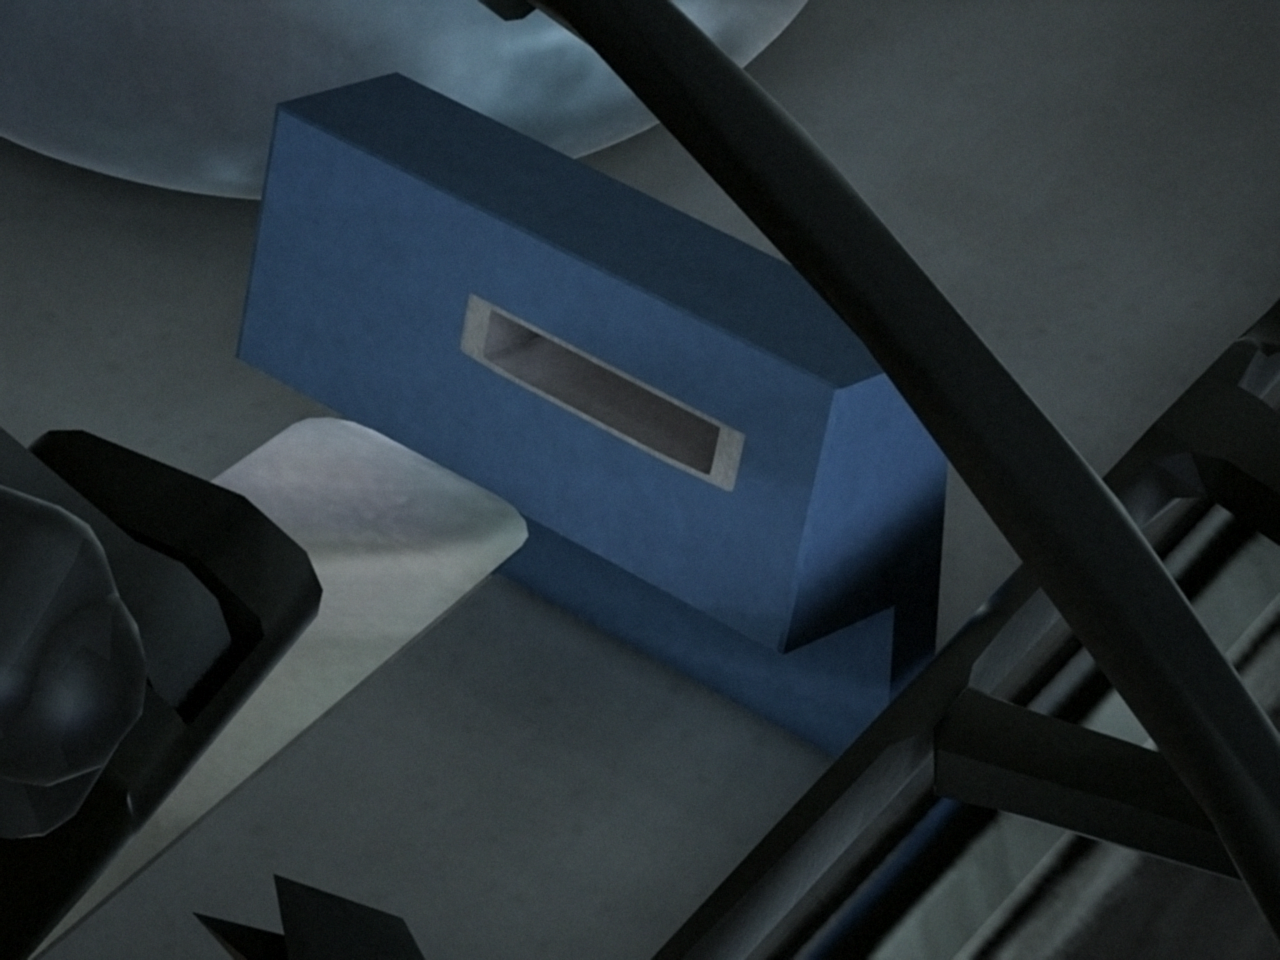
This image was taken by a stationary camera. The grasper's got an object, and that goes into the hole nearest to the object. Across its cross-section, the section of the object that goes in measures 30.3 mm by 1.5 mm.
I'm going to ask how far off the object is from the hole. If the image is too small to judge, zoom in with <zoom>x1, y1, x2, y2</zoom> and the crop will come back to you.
<zoom>280, 60, 1040, 820</zoom>
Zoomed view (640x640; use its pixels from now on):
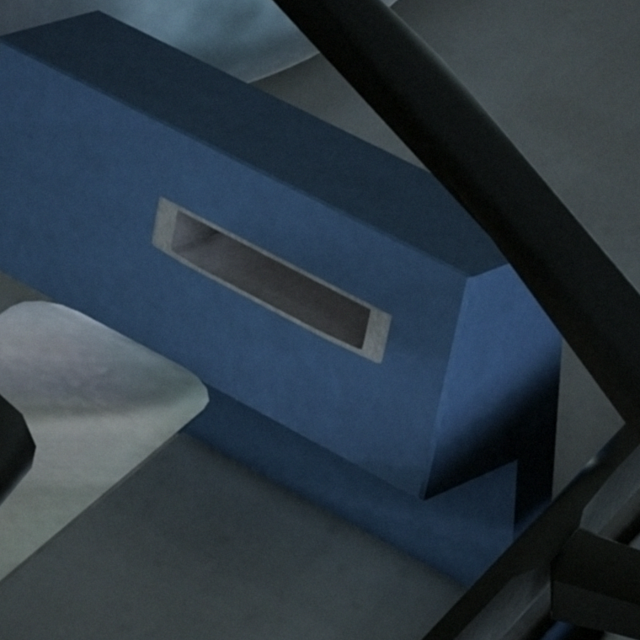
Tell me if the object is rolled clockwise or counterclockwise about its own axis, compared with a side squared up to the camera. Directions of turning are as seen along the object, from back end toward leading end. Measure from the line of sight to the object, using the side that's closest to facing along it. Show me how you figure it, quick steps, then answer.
Across its leading end, its midline runs from [52, 302] to [207, 383]
Square to the camera, that would run from [73, 271] to [185, 413]
So it's rolled about 29° counterclockwise
Answer: Counterclockwise
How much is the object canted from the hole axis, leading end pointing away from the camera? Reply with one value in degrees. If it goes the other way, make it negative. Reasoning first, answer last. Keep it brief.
If it were straight, the object would be seen about 44° from end-on
It's seen about 36° from end-on
Its back end leans 44 - 36 = 8° closer to the camera, so its leading end points farther from the camera
Answer: 8
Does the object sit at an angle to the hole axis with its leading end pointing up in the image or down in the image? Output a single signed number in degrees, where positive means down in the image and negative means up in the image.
-11
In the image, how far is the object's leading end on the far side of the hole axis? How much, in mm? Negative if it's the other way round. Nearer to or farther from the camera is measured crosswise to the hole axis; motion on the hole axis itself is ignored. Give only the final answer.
-1.4
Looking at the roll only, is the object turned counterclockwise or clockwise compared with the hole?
Clockwise
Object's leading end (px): [129, 342]
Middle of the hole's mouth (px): [268, 280]
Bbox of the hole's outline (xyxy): [169, 209, 370, 353]
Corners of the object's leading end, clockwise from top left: [54, 298], [208, 380], [205, 387], [51, 305]
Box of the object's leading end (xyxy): [51, 298, 208, 387]
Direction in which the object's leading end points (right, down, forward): [0.43, -0.37, 0.82]
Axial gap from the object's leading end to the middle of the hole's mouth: 32.1 mm
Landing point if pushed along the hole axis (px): [279, 288]
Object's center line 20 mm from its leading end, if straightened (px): [29, 378]
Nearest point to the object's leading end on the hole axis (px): [118, 334]
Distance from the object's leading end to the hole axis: 2.1 mm
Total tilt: 14°
